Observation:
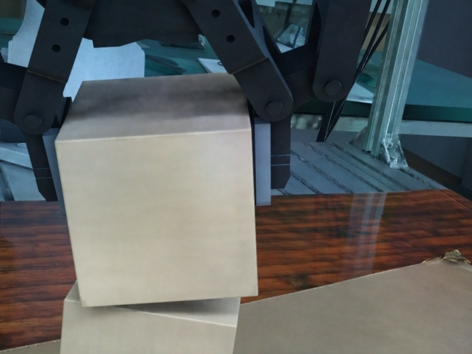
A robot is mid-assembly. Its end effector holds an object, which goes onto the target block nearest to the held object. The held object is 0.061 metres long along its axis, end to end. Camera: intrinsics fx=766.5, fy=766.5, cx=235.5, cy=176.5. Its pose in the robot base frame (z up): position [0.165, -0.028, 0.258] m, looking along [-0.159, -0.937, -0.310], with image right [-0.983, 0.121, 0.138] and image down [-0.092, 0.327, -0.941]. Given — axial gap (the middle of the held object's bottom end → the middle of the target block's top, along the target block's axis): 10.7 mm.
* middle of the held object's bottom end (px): (173, 257)
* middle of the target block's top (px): (163, 276)
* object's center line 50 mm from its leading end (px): (160, 131)
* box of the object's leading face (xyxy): [81, 215, 258, 308]
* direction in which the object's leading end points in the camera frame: [0.05, 0.90, 0.43]
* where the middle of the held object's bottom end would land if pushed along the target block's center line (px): (169, 283)
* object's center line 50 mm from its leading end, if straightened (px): (189, 127)
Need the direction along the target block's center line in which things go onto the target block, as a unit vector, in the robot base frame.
[0.00, 0.00, -1.00]
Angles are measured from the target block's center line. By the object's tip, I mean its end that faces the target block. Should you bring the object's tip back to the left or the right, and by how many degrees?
The left, 11°
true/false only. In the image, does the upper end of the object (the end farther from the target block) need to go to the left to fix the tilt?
false
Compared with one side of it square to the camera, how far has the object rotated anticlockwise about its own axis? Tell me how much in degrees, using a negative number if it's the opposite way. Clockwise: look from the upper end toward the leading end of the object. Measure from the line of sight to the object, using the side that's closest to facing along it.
-5
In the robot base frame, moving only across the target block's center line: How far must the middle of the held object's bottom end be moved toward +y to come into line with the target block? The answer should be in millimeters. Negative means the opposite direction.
-5
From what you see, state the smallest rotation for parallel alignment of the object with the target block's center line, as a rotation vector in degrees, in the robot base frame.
[6, -12, 0]
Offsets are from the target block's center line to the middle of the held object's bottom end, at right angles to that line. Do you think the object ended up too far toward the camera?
Yes
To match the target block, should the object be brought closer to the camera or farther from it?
Farther
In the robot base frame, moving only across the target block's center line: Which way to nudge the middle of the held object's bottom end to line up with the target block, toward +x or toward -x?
+x
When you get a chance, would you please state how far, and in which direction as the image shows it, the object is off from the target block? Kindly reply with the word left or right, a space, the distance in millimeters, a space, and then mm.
right 3 mm
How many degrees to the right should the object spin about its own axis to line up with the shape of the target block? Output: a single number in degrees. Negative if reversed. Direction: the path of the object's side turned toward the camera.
-6
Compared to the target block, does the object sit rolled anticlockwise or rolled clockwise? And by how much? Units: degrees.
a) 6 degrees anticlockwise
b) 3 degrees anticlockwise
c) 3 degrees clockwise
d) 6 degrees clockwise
a
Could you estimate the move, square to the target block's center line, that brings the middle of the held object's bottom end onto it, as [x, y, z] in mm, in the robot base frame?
[2.2, -5.4, 0.0]
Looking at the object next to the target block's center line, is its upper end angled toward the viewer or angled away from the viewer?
toward
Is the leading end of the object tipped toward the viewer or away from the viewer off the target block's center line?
away
